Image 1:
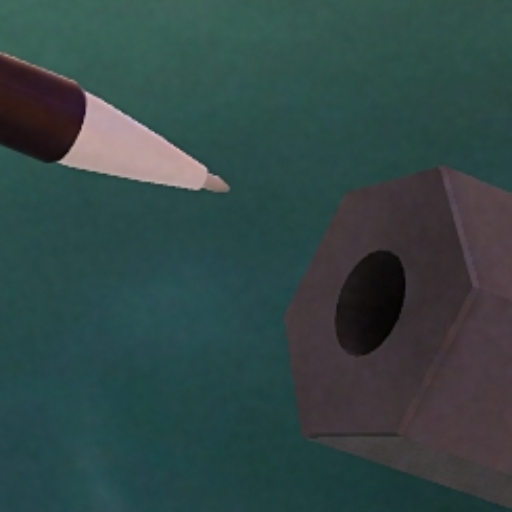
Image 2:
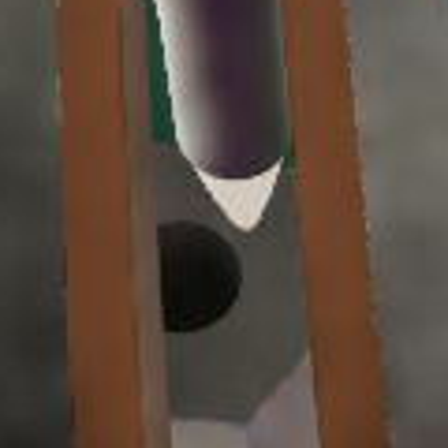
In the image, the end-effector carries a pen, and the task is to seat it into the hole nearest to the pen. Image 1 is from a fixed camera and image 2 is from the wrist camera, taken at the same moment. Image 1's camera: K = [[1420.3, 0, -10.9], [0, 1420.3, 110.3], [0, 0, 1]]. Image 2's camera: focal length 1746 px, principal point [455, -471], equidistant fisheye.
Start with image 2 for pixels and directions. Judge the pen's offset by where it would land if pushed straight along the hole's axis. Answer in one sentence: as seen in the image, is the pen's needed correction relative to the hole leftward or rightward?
Its needed correction is leftward.
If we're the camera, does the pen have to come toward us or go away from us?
away from us
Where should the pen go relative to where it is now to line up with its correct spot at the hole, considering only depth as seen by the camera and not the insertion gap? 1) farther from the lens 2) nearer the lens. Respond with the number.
1
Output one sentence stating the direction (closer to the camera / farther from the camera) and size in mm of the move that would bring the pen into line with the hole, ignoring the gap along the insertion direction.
Move it 3.5 mm farther from the camera.
